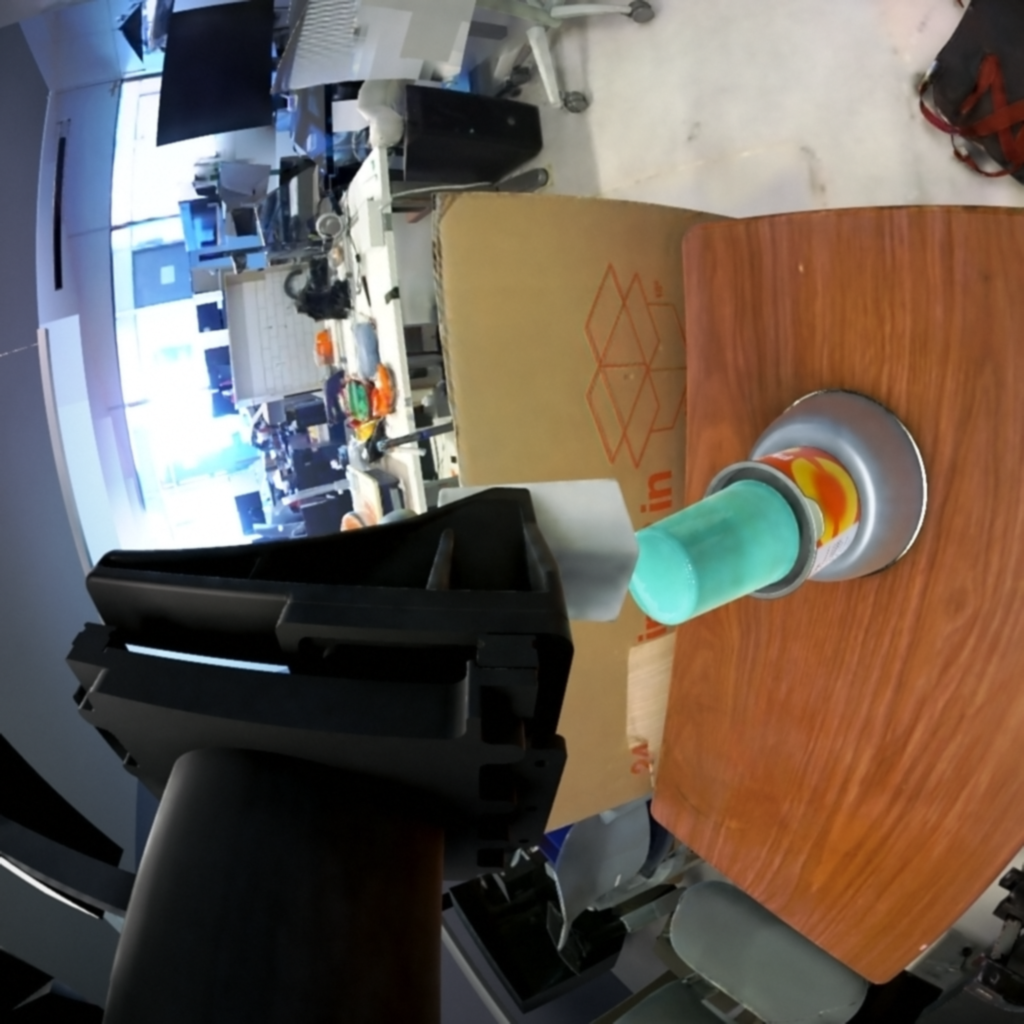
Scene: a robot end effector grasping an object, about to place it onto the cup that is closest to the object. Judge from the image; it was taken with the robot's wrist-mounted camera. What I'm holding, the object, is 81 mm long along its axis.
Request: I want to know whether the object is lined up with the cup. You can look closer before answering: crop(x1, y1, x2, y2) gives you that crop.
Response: crop(440, 350, 770, 680)
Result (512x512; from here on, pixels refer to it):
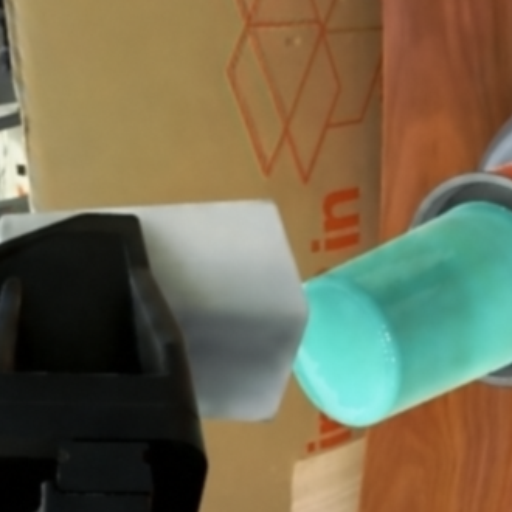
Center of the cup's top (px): [336, 354]
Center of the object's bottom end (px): [275, 310]
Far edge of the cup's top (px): [290, 370]
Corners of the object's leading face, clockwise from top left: [274, 195], [313, 312], [273, 425], [246, 309]
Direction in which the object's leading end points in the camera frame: [1.00, 0.01, 0.08]
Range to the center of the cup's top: 19.5 cm
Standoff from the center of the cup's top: 2.15 cm
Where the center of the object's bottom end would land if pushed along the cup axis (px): [343, 285]
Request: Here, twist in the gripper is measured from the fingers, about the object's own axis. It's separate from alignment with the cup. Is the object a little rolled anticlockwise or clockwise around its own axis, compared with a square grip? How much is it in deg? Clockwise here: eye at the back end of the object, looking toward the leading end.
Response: 9 degrees clockwise
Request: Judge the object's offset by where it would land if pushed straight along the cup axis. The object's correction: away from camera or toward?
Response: Away from the camera.
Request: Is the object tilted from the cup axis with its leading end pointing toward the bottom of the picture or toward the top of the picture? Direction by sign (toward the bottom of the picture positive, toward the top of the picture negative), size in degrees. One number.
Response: +20
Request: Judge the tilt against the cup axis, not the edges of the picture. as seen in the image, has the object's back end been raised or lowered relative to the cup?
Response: it's been raised.
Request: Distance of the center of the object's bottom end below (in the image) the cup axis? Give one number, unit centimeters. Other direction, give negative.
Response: -1.43
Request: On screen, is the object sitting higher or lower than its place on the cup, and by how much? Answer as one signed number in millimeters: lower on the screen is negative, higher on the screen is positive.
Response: +14.3 mm
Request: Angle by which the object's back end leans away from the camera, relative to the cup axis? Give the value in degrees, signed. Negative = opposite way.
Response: +20
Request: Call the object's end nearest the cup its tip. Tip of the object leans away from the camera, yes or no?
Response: No
